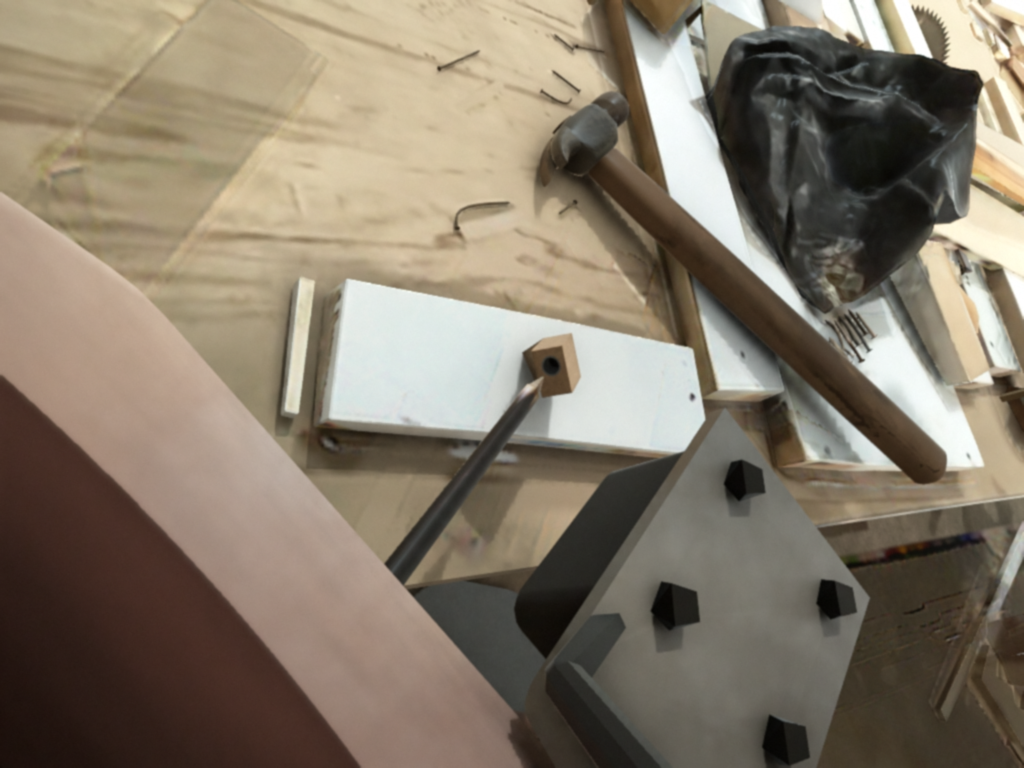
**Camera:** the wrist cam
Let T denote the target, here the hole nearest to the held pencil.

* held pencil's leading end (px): [543, 377]
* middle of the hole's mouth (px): [550, 366]
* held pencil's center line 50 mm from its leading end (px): [496, 438]
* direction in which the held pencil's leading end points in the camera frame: [0.36, -0.42, 0.83]
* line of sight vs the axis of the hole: 17 degrees
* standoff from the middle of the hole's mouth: 8.9 mm
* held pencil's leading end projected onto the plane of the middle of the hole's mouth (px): [547, 371]
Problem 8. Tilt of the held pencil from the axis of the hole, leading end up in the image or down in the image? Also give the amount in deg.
up, 10 degrees
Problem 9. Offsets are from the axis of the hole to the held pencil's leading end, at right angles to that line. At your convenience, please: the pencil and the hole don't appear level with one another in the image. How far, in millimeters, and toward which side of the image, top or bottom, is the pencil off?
Toward the bottom, 2.6 mm
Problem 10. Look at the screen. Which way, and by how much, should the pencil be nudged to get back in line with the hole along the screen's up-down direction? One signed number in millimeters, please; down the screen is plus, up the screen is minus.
-2.6 mm
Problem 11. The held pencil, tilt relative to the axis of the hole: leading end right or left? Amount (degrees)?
right, 8 degrees
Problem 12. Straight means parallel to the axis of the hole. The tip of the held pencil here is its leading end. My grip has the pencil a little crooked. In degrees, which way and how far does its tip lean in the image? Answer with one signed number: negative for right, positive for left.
-8°
